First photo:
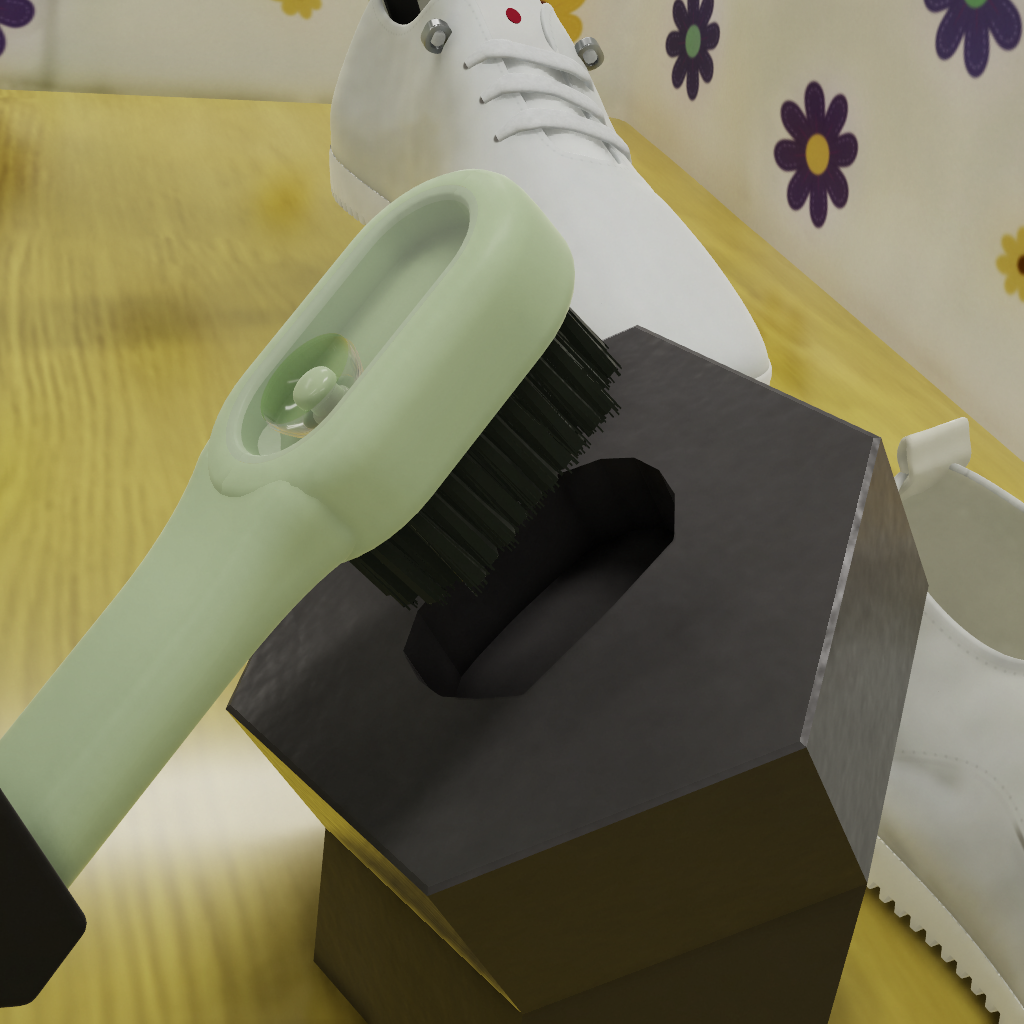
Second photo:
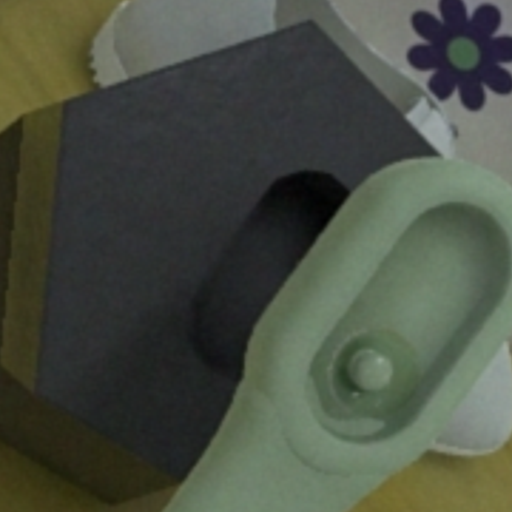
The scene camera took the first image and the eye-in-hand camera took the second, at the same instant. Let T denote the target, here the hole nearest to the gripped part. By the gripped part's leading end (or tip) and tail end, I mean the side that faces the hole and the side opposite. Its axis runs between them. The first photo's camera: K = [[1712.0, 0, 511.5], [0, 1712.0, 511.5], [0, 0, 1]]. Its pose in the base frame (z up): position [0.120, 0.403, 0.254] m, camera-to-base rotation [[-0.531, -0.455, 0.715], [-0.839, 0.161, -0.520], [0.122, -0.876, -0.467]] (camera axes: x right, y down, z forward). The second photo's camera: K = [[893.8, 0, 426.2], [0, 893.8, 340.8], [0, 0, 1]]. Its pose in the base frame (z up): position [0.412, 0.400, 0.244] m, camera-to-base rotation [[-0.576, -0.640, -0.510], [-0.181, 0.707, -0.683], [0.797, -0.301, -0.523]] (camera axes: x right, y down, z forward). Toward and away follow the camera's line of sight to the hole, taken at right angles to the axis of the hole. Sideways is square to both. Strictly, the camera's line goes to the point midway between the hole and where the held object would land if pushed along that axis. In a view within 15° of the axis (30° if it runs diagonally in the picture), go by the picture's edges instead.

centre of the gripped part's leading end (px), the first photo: [506, 477]
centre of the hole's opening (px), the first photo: [543, 574]
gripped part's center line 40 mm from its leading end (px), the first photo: [353, 324]
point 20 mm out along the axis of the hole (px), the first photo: [502, 501]
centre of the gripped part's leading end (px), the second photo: [351, 293]
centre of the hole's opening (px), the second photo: [281, 276]
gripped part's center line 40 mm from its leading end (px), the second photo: [409, 324]
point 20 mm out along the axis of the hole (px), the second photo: [319, 283]
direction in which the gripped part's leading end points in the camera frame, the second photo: [-0.35, -0.20, 0.92]
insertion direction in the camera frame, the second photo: [-0.57, -0.14, 0.81]
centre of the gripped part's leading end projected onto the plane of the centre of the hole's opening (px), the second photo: [296, 283]
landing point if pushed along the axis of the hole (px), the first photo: [563, 580]
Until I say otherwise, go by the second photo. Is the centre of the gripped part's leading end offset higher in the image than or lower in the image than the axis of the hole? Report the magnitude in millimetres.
lower, 0.8 mm
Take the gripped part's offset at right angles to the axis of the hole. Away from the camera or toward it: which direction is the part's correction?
Toward the camera.
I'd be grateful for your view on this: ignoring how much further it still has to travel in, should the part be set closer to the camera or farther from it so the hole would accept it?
closer
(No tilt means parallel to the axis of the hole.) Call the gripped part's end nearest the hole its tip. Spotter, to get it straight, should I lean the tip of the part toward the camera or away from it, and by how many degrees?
Toward the camera, 12.9°
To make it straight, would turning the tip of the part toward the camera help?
Yes
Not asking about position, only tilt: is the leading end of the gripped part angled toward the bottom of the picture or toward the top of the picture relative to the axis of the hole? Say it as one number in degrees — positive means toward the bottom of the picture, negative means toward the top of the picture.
-5.2
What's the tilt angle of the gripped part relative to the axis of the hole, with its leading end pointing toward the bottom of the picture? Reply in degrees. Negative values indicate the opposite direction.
-5.2
